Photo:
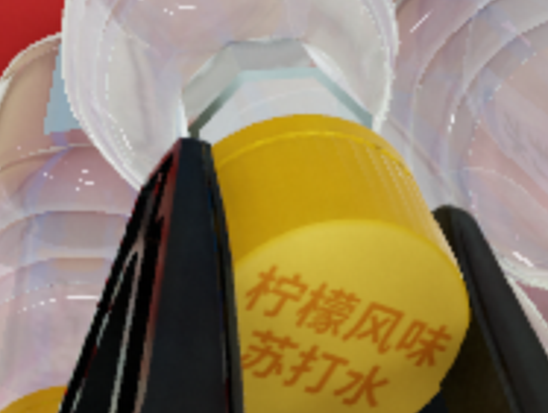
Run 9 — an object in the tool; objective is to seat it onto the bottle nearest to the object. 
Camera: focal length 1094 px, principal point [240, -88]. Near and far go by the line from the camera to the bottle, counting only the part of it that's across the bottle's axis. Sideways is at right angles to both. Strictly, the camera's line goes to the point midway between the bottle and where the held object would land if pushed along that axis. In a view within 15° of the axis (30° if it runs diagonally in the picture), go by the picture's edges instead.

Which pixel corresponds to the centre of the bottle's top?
[282, 159]
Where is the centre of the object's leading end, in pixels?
[290, 230]
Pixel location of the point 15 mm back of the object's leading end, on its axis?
[322, 319]
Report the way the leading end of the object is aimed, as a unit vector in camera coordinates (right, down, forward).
[-0.18, -0.35, 0.92]
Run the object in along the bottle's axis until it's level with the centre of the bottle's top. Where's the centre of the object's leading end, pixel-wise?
[272, 184]
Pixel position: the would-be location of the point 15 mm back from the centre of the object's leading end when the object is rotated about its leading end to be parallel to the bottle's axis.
[314, 290]
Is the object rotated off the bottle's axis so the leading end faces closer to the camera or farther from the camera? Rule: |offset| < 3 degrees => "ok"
Closer
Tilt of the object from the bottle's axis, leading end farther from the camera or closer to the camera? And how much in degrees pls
Closer, 14 degrees
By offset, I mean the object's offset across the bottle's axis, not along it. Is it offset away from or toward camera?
Away
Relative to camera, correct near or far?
Near
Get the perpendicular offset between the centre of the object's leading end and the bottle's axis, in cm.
0.36 cm
